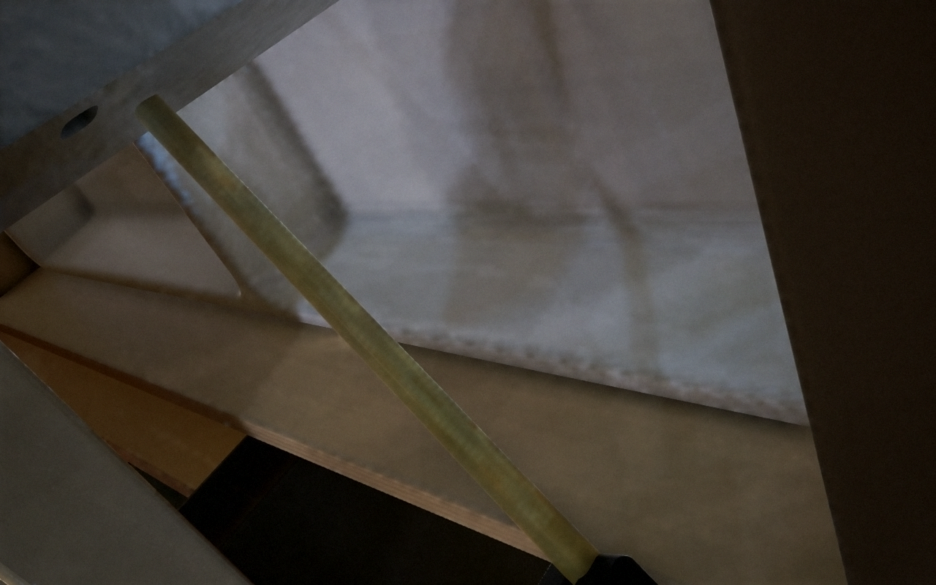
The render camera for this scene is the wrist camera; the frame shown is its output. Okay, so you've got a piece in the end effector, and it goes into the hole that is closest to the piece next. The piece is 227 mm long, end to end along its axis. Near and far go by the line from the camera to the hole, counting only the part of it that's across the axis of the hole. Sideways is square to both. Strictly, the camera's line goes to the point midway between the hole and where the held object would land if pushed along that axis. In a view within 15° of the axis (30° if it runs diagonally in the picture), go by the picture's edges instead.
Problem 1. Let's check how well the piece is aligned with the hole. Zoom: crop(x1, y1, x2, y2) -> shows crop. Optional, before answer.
crop(20, 10, 270, 260)
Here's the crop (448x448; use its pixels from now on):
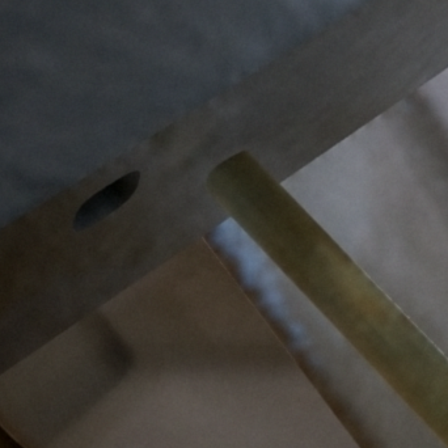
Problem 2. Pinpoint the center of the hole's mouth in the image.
(106, 201)
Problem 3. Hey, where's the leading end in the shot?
(227, 170)
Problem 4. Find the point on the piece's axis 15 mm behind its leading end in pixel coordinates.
(364, 315)
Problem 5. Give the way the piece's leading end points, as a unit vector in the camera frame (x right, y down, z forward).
[-0.67, -0.73, -0.12]
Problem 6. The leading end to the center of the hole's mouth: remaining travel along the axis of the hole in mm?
1.7 mm
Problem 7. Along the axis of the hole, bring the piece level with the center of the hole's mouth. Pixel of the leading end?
(211, 153)
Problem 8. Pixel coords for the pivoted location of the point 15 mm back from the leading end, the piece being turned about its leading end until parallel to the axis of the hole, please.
(368, 315)
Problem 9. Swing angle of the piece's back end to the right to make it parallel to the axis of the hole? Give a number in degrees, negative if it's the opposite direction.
1
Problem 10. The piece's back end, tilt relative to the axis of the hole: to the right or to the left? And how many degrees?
Left, 1°
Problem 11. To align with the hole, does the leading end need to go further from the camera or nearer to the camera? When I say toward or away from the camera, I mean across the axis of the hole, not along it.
Nearer
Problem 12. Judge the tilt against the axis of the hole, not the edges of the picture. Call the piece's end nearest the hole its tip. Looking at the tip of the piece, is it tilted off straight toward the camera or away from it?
Away
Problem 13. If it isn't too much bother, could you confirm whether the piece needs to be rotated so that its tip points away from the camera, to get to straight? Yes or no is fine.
No
